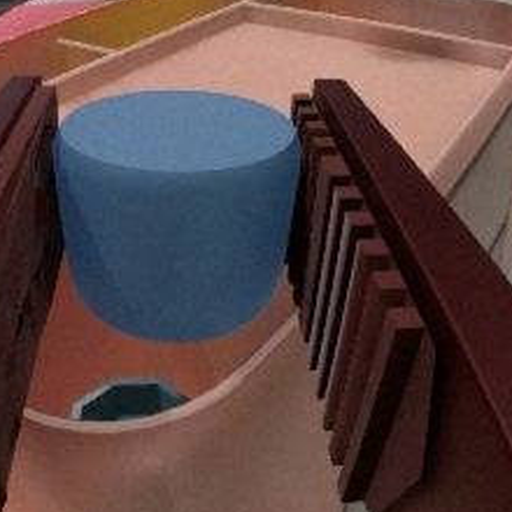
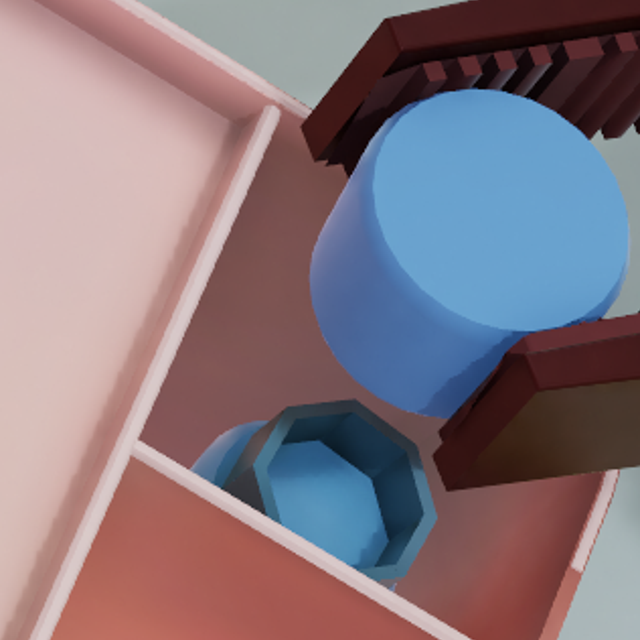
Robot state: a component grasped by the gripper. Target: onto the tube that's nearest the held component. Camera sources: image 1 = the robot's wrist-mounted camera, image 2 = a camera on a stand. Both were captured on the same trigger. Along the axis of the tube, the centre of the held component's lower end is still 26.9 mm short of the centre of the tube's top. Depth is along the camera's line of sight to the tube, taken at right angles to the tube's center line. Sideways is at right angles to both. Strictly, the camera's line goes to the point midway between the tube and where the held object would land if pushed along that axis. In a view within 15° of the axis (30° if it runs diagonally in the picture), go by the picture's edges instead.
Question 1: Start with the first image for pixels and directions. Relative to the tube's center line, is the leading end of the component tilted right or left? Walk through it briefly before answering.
Leading end at [175, 282]
20 mm back along its center line: [177, 132]
If it were straight, that would be at [156, 139]
The difference has a component of 22.7 px right
At about 9.07 px/mm, that's 22.7 / 9.07 = 2.5 mm
Its rear end leans asin(2.5 / 20) = 7° that way, so its leading end points left
So: Left
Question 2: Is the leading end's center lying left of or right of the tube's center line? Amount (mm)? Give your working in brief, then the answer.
Leading end at [175, 282], tube at [131, 424]
Gap along the axis ≈ 26.9 mm
Pushed straight on, it lands at [194, 416]
Its miss has a component of 64.1 px right
Scale that way ≈ 6.61 px/mm
Offset = 64.1 / 6.61 = 9.7 mm
So: Right, 9.7 mm
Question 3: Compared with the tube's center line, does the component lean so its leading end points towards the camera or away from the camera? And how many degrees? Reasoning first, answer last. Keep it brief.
Leading end at [175, 282]
20 mm back along its center line: [177, 132]
If it were straight, that would be at [156, 139]
The difference has a component of 5.5 px away from the camera
At about 4.02 px/mm, that's 5.5 / 4.02 = 1.4 mm
Its rear end leans asin(1.4 / 20) = 4° that way, so its leading end points towards the camera
So: Towards, 4°
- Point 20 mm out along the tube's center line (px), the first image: [108, 331]
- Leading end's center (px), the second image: [428, 308]
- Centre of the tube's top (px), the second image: [346, 491]
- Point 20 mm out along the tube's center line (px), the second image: [434, 422]
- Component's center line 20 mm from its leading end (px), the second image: [498, 213]
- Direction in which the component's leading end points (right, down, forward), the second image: [-0.37, 0.43, 0.82]
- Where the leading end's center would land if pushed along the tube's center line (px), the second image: [310, 403]
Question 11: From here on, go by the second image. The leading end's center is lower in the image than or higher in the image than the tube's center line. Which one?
Higher
